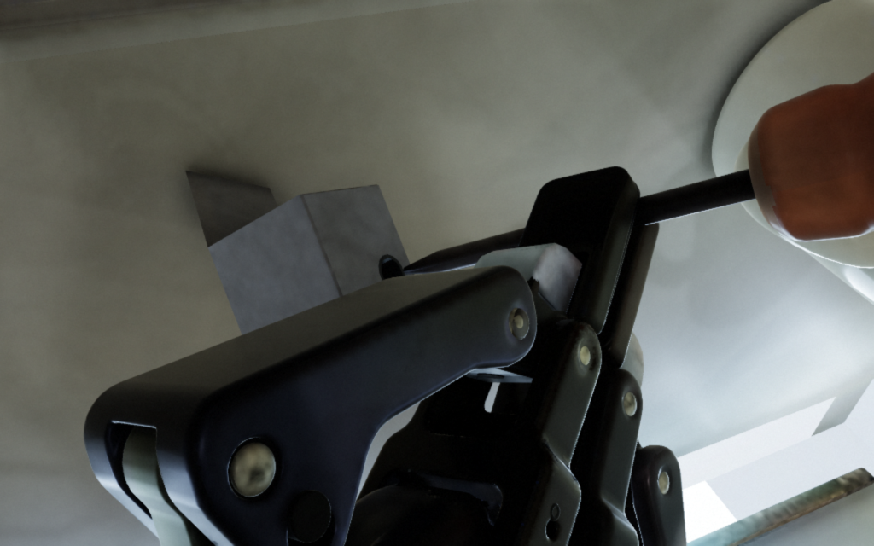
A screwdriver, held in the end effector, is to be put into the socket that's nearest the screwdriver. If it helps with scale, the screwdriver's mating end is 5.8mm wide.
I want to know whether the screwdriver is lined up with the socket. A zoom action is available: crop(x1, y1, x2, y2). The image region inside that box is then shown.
crop(370, 170, 530, 330)
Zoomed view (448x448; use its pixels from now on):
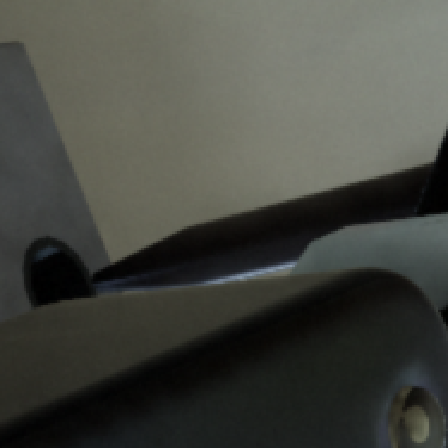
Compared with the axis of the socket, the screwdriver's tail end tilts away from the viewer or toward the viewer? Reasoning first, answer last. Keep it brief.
If it were straight, the screwdriver would be seen about 55° from end-on
It's seen about 51° from end-on
Its tail end leans 55 - 51 = 4° toward the viewer, so its leading end points away from the viewer
Answer: toward
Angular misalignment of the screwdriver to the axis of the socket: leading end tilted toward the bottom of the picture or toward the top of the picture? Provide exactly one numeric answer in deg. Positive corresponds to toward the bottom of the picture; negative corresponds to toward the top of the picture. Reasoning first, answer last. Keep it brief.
Leading end at [99, 281]
20 mm back along its center line: [271, 238]
If it were straight, that would be at [270, 207]
The difference has a component of 28.8 px toward the bottom of the picture
At about 11.44 px/mm, that's 28.8 / 11.44 = 2.5 mm
Its tail end leans asin(2.5 / 20) = 7° that way, so its leading end points toward the top of the picture
Answer: -7
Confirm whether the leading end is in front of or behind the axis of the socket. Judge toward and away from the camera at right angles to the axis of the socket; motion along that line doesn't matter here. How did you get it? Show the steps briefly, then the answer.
Leading end at [99, 281], socket at [61, 289]
Gap along the axis ≈ 1.5 mm
Pushed straight in, it lands at [86, 287]
Its miss has a component of 24.1 px away from the viewer
Scale that way ≈ 6.38 px/mm
Offset = 24.1 / 6.38 = 3.8 mm
Answer: behind
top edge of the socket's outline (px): [42, 247]
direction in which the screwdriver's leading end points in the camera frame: [-0.78, 0.19, 0.60]
